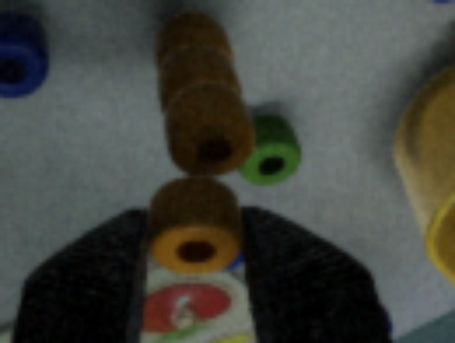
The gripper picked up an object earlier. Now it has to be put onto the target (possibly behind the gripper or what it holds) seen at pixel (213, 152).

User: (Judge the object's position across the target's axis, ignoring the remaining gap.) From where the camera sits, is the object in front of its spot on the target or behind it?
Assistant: behind

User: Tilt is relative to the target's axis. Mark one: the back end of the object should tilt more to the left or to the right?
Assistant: right

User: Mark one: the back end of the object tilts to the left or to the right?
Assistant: left

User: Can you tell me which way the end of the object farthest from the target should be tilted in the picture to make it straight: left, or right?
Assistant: Right

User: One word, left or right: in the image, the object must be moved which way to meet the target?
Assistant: right

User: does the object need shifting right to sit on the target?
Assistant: yes

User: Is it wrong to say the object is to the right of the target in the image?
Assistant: Yes
